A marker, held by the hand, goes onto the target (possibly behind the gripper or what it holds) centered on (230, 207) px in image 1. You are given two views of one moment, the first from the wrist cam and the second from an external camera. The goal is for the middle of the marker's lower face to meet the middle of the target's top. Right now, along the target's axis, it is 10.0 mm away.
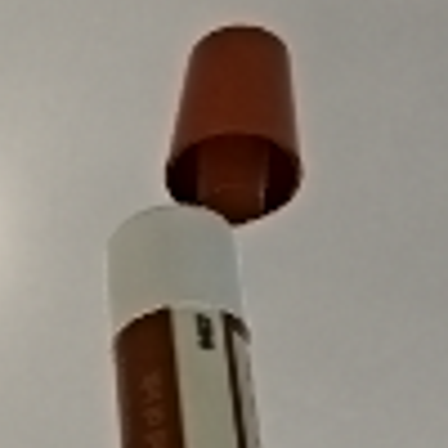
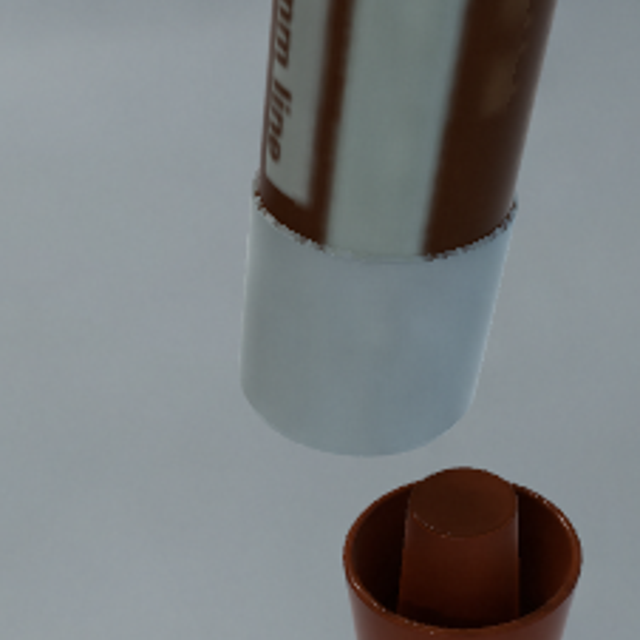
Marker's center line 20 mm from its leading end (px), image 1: (181, 366)
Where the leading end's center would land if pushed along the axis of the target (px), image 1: (173, 190)
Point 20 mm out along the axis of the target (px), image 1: (224, 322)
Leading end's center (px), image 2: (354, 387)
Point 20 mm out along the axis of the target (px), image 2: (471, 284)
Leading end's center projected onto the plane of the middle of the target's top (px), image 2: (356, 485)
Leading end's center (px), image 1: (169, 246)
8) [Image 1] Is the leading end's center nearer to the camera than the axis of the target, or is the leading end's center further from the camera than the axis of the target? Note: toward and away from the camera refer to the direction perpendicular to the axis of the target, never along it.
Nearer
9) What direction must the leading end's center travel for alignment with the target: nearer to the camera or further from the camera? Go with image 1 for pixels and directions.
Further
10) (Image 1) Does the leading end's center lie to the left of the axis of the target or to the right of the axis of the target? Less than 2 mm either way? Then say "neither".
Left
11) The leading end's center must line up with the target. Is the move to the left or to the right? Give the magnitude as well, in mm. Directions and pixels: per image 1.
Right, 7.9 mm
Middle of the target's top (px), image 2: (462, 500)
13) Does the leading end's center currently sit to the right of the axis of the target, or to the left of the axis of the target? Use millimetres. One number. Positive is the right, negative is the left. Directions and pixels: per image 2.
-8.3
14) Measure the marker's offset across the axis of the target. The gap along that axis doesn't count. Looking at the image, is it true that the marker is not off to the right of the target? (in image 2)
Yes
